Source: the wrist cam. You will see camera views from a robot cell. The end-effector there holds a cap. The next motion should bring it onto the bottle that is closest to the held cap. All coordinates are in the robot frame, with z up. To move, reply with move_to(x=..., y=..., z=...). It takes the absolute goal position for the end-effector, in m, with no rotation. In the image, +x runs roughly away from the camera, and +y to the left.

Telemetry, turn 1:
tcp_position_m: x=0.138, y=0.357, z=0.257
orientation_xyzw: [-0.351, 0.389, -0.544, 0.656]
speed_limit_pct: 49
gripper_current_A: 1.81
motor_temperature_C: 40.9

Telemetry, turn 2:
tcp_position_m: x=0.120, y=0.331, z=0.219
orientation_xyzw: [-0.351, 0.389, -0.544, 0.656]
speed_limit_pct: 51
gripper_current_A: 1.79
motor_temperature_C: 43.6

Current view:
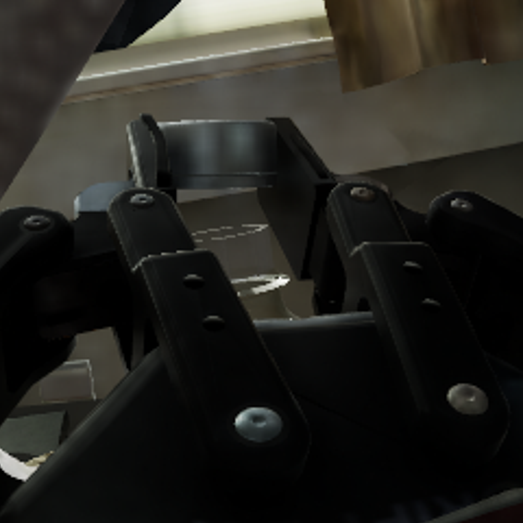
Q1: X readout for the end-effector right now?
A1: 0.120 m

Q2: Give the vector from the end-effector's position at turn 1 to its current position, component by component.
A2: x=-0.018, y=-0.026, z=-0.038

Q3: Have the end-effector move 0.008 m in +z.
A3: move_to(x=0.120, y=0.331, z=0.227)
